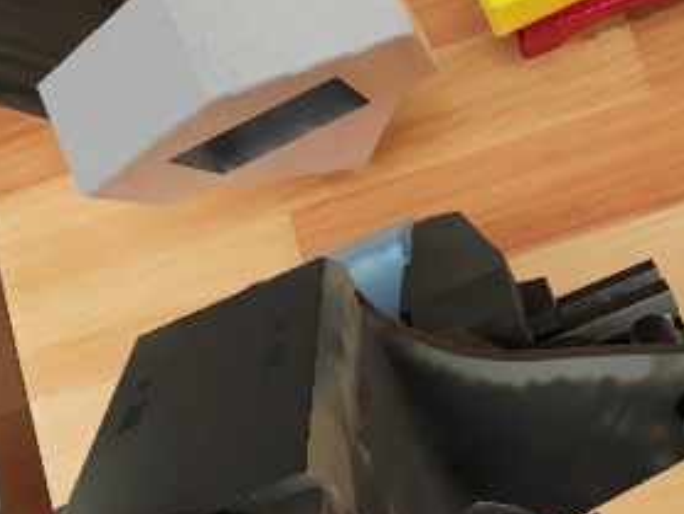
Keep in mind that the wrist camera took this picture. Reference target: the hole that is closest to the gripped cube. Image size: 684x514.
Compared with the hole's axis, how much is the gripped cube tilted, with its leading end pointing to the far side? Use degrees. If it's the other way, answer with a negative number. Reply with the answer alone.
-11
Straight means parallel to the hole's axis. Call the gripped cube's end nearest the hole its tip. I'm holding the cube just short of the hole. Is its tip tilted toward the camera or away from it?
Toward the camera.
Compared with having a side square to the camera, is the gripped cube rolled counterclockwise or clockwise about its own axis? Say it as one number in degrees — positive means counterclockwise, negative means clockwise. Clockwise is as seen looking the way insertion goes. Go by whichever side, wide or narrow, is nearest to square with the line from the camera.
13
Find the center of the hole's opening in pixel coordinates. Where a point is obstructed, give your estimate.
(275, 129)
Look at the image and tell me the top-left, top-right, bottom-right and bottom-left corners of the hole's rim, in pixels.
(163, 161), (337, 75), (371, 102), (224, 175)
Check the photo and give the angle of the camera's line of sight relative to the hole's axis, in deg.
77 degrees
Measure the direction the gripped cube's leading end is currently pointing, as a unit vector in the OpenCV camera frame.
[-0.41, -0.91, 0.01]
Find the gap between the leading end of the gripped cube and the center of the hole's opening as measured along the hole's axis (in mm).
27 mm
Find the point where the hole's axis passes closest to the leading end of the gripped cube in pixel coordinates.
(332, 258)
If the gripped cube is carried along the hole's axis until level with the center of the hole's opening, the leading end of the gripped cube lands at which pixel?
(272, 124)
